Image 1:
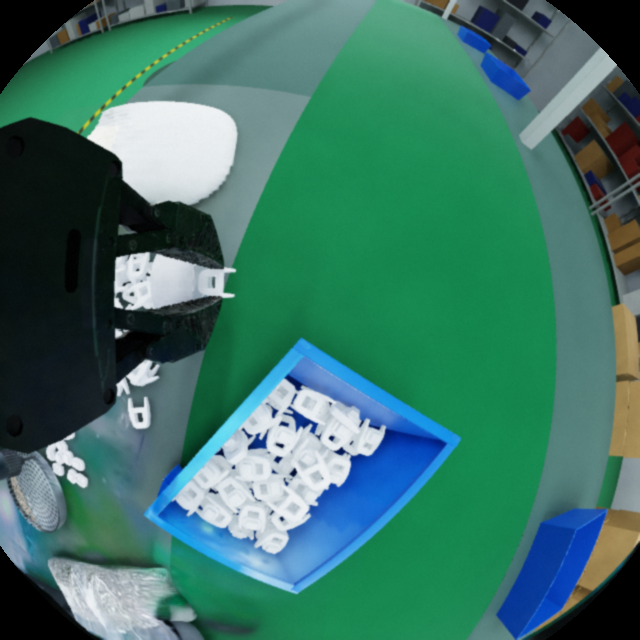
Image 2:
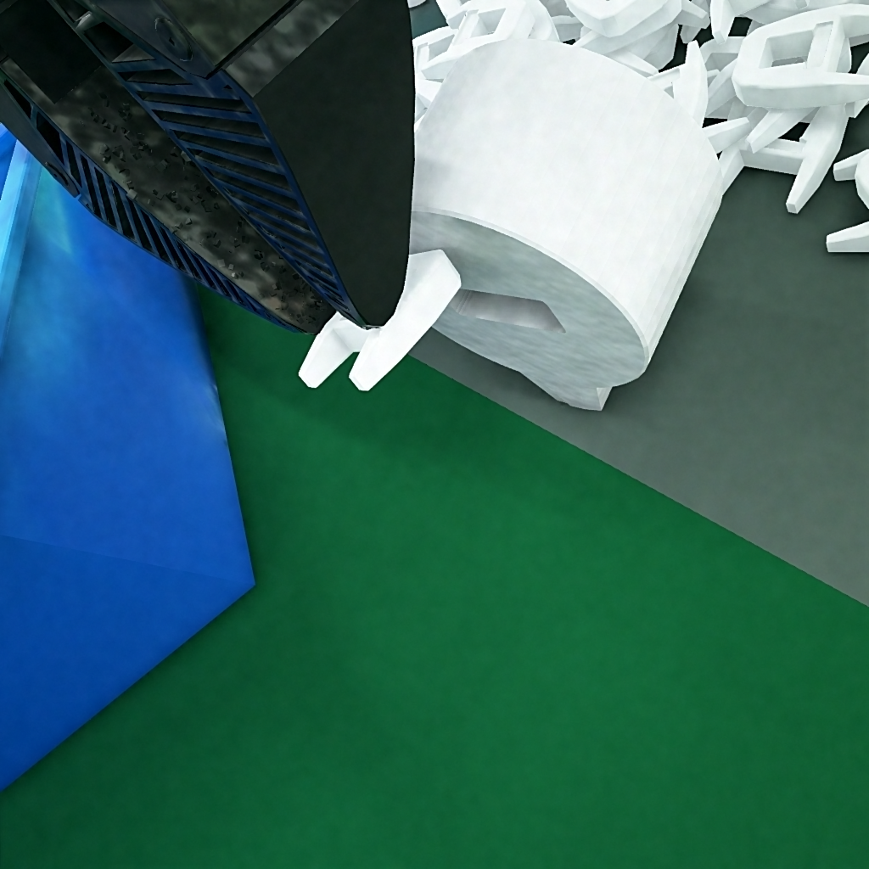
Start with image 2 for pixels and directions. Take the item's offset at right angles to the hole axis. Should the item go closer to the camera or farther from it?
Farther
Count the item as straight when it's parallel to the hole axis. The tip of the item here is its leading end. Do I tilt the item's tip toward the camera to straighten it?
Yes.
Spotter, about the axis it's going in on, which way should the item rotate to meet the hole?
Clockwise
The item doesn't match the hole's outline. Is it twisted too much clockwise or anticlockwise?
anticlockwise
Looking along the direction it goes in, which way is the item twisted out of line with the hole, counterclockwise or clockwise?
It's twisted 18° counterclockwise out of line.
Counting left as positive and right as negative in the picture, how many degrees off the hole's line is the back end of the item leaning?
14°
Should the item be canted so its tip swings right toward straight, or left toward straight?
Left
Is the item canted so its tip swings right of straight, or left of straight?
Right
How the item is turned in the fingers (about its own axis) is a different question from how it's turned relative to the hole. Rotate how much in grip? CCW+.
+2°
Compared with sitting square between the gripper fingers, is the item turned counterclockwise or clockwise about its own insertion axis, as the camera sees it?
Clockwise
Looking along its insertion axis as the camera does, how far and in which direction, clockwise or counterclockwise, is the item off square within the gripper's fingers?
It's 2° clockwise off square in the fingers.
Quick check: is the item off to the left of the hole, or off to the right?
It's off to the left.
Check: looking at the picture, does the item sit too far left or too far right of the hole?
Too far left
